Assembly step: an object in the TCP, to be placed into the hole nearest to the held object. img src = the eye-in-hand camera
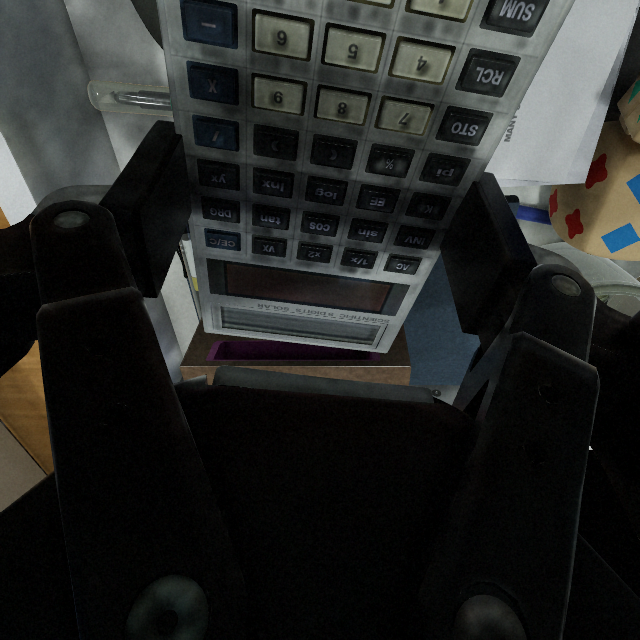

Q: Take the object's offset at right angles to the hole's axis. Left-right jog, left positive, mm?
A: 3 mm

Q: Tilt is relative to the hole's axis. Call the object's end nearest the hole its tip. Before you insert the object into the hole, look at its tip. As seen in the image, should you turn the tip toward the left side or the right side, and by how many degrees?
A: The right side, 9 degrees

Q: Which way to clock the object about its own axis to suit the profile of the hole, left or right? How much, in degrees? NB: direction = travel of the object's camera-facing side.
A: 1° left

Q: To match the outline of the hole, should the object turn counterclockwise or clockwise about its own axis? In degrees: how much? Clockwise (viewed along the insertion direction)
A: 1° clockwise

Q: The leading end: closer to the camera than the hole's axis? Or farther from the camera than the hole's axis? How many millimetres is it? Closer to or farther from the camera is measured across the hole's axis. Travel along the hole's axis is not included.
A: 16 mm closer

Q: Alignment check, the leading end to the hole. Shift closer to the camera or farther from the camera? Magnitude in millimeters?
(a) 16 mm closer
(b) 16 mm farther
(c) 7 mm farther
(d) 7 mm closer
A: b

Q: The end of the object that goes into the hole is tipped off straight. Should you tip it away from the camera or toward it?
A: toward

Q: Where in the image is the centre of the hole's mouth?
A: (293, 350)

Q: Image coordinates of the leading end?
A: (298, 331)

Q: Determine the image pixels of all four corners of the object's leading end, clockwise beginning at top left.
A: (210, 309), (385, 330), (386, 353), (205, 332)

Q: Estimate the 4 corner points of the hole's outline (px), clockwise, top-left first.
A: (220, 341), (371, 340), (372, 359), (213, 359)

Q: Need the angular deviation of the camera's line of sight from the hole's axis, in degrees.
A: 48

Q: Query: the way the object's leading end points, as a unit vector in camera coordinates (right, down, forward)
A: [-0.15, 0.58, 0.80]

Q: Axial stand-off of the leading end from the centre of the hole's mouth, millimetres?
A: 24 mm

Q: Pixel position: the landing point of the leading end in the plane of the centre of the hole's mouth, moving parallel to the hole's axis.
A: (302, 374)

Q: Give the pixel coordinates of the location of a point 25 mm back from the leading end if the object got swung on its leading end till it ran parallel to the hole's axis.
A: (293, 277)

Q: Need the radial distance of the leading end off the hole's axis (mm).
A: 16
